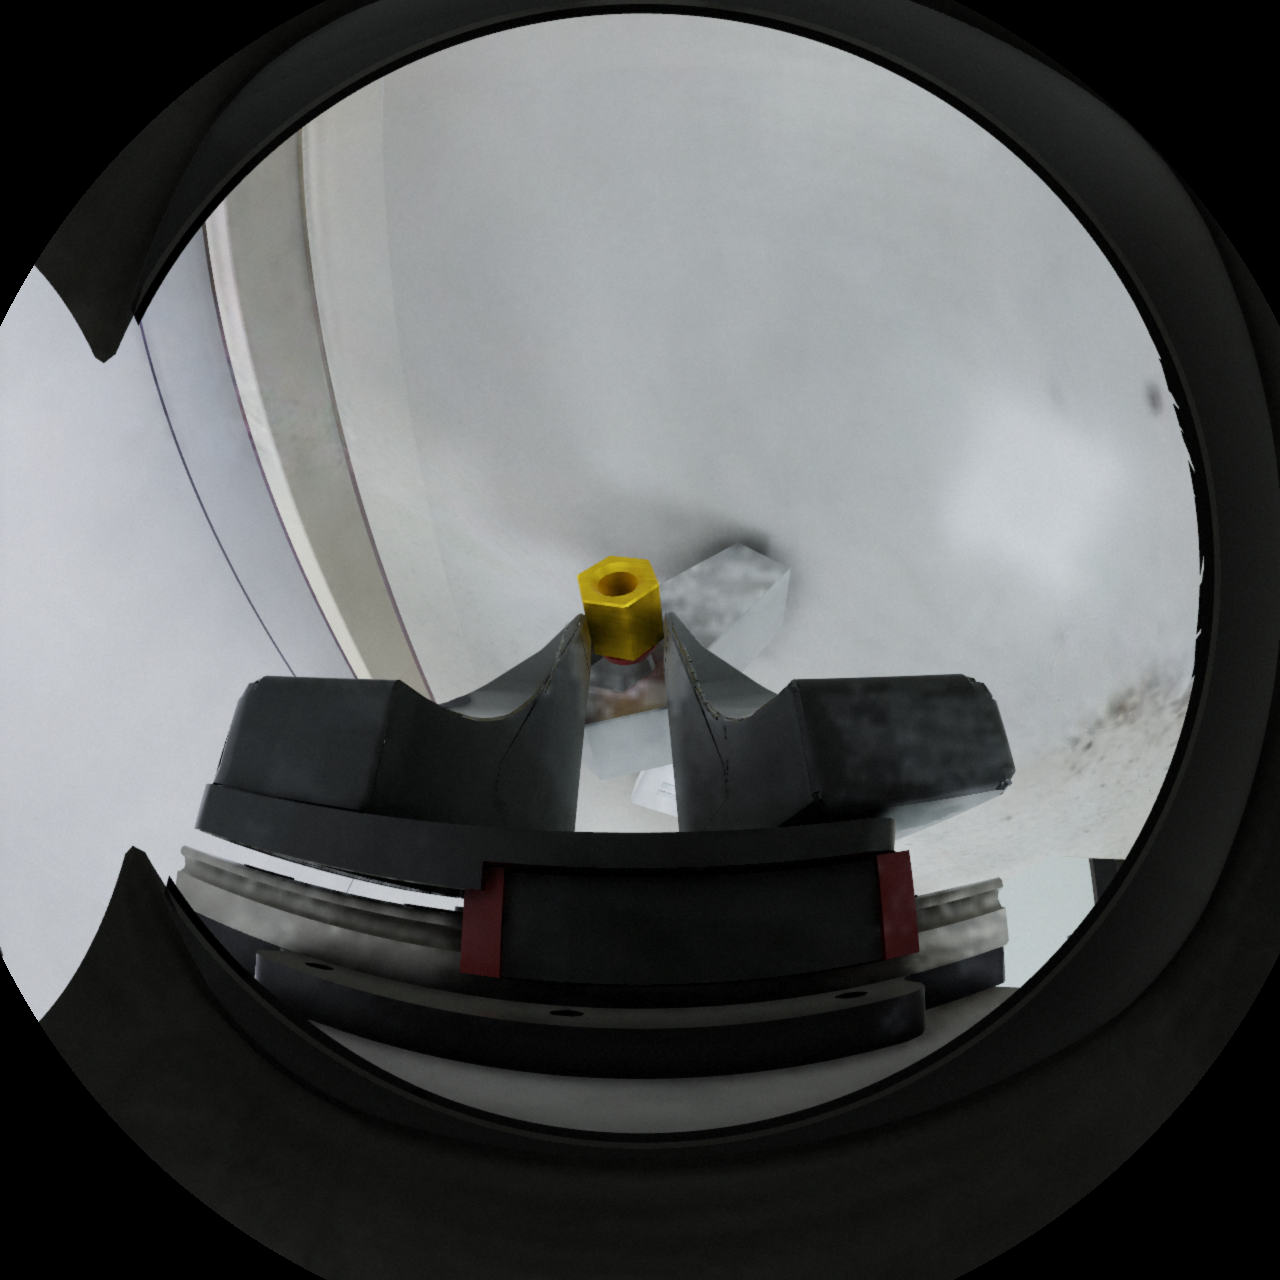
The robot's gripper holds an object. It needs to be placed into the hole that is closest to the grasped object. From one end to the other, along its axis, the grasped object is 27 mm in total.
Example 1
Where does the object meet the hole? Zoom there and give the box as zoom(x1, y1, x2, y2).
zoom(530, 540, 740, 750)
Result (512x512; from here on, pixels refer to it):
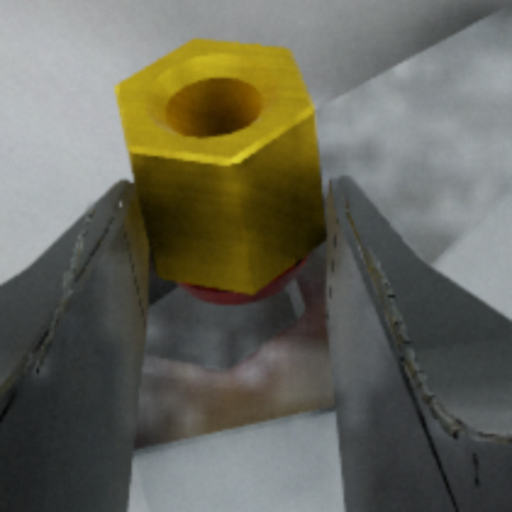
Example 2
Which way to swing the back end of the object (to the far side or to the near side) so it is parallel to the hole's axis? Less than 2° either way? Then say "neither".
neither
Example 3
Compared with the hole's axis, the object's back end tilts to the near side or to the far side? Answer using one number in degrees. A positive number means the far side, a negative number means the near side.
0
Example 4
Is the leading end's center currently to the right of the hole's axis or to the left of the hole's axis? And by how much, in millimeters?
right, 5 mm
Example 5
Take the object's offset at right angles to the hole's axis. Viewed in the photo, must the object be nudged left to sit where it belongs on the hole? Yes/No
Yes
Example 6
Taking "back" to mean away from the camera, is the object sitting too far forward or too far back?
too far back
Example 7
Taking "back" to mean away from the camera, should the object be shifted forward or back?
forward
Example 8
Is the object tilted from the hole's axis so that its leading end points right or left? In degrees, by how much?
right, 1°
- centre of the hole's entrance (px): (206, 293)
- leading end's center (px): (237, 255)
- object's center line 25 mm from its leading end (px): (213, 107)
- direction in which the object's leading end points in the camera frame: [0.10, 0.70, 0.71]
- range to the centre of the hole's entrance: 15.8 cm
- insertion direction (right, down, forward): [0.08, 0.71, 0.70]
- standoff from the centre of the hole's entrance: 3 mm
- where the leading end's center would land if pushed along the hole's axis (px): (239, 269)
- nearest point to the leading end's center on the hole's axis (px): (203, 278)
